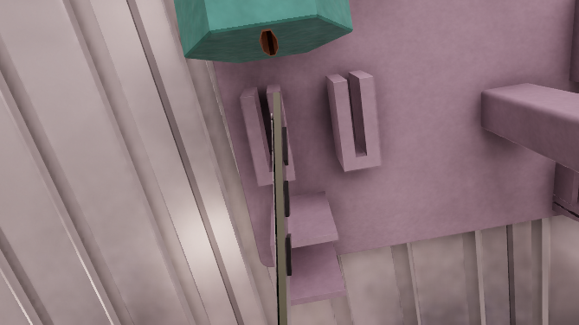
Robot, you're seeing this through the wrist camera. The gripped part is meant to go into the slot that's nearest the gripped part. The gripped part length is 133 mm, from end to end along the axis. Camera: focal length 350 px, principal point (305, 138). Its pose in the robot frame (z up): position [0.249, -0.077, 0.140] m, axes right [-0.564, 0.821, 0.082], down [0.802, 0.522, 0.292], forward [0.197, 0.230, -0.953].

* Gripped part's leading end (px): (279, 109)
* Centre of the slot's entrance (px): (269, 44)
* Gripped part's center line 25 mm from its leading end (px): (282, 200)
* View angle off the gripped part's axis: 75°
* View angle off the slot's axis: 78°
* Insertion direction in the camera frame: [-0.16, -0.98, -0.06]
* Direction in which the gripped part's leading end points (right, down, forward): [-0.04, -0.98, 0.18]

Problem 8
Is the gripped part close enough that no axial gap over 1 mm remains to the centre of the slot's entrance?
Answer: No
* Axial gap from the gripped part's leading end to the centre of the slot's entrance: 19.6 mm
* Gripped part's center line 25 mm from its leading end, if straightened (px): (294, 196)
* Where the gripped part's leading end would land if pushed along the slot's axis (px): (267, 39)

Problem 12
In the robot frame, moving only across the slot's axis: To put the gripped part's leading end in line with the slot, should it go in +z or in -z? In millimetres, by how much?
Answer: 6.7 mm -z

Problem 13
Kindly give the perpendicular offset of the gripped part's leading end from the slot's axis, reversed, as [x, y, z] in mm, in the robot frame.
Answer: [1.2, 1.2, -6.7]

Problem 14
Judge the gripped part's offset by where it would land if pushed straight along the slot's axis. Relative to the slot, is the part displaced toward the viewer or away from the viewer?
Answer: Toward the viewer

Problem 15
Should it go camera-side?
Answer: No.

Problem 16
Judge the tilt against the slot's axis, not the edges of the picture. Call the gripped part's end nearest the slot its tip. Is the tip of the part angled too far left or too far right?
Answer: Too far right

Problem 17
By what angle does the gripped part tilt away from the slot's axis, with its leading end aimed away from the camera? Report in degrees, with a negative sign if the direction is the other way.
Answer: +13
